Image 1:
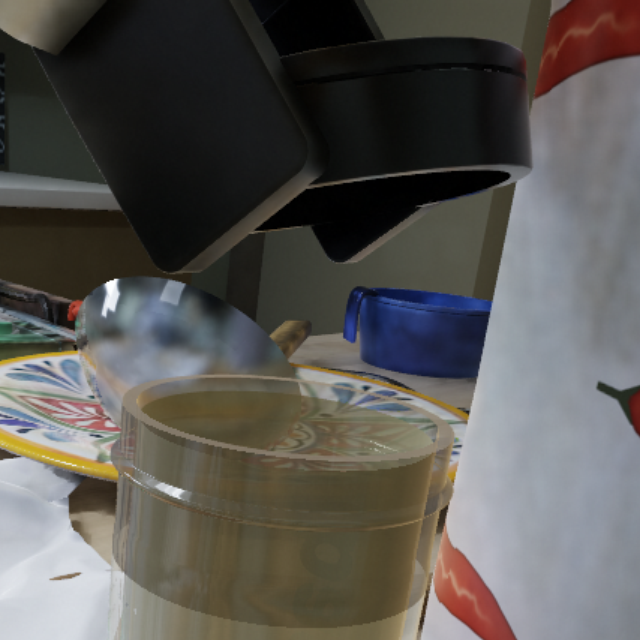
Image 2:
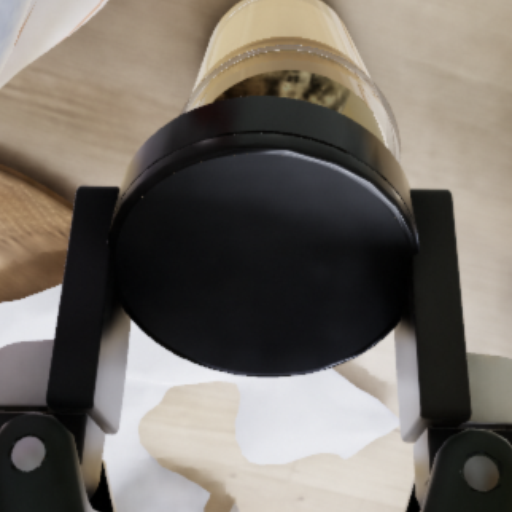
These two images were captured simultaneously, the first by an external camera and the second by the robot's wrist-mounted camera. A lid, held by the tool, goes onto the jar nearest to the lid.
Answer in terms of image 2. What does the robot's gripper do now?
Swing the lid's tail end 2° to the right and 15° toward the viewer, pivoting on its leading end. Shift the lid 4.3 mm to the right. Then push it straight on.
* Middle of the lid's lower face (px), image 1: (327,207)
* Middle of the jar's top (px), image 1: (286,411)
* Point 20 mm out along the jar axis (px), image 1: (306,260)
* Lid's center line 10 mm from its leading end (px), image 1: (319,124)
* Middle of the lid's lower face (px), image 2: (264,225)
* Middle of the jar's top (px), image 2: (286,173)
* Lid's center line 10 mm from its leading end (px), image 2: (261,264)
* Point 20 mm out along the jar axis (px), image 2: (288,211)
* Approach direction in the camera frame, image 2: [0.04, -0.42, 0.91]
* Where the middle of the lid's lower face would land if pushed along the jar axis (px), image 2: (265,172)
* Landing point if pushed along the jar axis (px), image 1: (300,406)

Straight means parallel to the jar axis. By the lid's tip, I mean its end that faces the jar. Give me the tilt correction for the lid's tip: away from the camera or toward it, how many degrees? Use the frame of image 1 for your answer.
Away from the camera, 8°

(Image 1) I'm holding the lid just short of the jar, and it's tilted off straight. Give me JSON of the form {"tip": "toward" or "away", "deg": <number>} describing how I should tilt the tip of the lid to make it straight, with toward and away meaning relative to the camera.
{"tip": "away", "deg": 8}

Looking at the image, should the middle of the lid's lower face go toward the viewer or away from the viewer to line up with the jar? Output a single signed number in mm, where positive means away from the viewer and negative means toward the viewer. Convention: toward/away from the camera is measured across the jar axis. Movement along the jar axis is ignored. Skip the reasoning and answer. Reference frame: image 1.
-3.9

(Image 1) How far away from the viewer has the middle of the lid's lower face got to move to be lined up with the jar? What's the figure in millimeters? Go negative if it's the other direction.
-3.9
